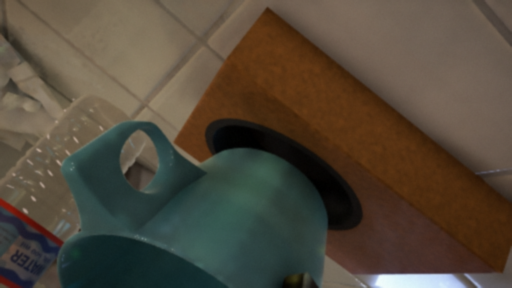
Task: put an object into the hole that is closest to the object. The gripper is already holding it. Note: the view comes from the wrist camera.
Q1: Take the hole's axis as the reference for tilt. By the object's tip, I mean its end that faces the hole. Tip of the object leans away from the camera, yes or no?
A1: Yes
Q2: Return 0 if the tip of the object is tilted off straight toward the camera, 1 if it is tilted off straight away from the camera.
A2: 1
